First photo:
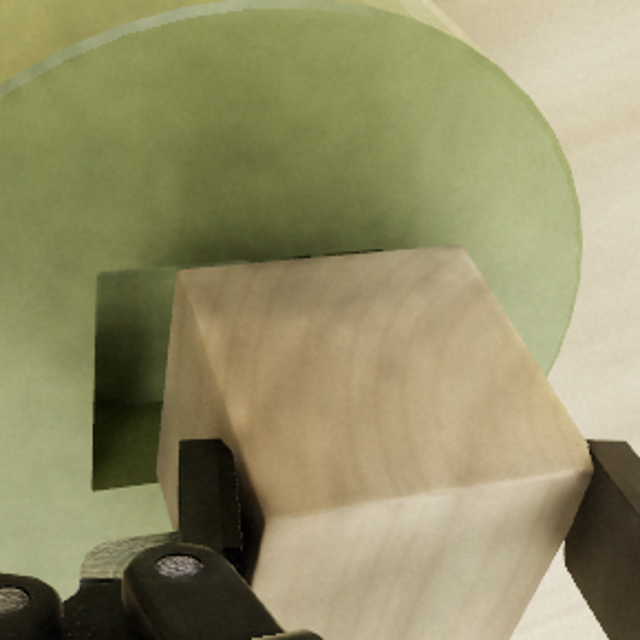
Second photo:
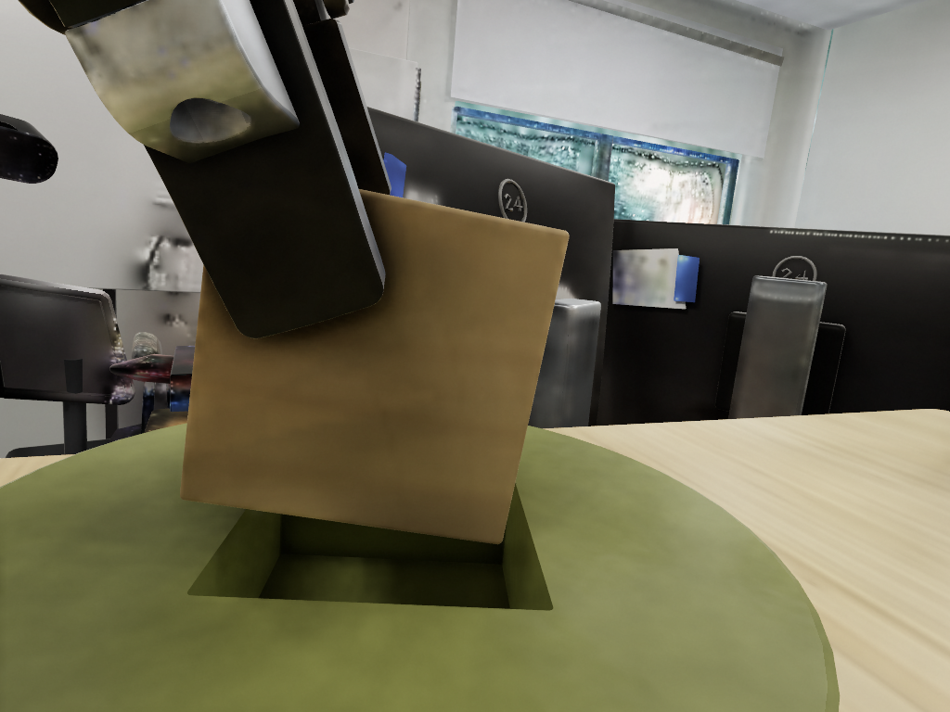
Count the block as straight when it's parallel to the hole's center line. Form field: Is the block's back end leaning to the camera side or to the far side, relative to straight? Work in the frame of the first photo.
The back end leans 5° to the far side.

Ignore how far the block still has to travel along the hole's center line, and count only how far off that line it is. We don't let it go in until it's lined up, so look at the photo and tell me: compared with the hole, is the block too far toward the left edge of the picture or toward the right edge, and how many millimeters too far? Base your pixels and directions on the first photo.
Toward the right edge, 12.6 mm

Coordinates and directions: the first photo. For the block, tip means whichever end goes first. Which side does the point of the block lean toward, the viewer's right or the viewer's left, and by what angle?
The viewer's right, 3°

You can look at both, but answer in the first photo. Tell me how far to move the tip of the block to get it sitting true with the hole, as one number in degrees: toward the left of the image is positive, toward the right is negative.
3°

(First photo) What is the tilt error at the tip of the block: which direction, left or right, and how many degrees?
Right, 3°

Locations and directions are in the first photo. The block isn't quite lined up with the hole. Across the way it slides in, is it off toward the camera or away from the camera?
toward

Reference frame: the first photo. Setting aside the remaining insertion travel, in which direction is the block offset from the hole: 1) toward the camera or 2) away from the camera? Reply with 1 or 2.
1

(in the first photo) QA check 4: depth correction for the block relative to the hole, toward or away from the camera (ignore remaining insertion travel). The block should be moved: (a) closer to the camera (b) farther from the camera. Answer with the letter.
b
